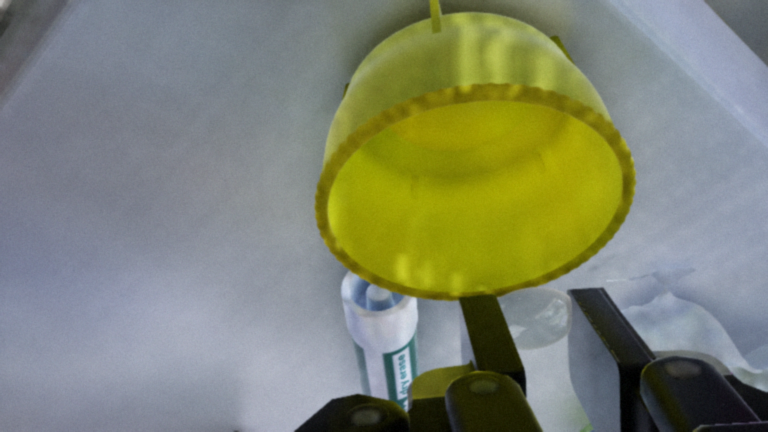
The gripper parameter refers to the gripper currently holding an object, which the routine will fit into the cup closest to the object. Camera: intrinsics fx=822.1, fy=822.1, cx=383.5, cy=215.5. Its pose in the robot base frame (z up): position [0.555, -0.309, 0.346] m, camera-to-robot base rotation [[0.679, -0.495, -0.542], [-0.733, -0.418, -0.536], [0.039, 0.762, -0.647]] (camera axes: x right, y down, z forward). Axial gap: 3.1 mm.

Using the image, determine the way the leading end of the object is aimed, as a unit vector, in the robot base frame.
[0.03, 0.06, -1.00]
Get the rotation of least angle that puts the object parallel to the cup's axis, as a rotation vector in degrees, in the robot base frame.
[-3, 2, 0]
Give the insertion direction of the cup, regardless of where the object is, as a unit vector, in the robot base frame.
[0.00, 0.00, -1.00]
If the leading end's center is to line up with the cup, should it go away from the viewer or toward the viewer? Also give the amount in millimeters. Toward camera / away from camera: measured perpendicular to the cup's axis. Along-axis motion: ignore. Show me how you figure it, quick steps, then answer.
Leading end at (528, 307), cup at (474, 212)
Gap along the axis ≈ 3.1 mm
Pushed straight in, it lands at (526, 294)
Its miss has a component of 89.1 px away from the viewer
Scale that way ≈ 3.03 px/mm
Offset = 89.1 / 3.03 = 29.4 mm
Answer: toward, 29.4 mm
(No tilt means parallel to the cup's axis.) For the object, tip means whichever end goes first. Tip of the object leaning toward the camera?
Yes
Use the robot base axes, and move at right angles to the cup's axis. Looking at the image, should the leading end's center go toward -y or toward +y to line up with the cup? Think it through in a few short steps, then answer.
Move to the right ≈ -7.2 mm, along [0.82, -0.58, 0.00]
Move away from the viewer ≈ -29.4 mm, along [-0.58, -0.82, 0.00]
y: -7.2 × -0.58 + -29.4 × -0.82 = 28.3 mm
Answer: +y
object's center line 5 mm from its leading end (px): (532, 328)
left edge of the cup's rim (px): (332, 235)
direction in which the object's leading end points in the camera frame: [-0.06, -0.80, 0.60]
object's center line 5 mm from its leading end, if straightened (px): (532, 327)
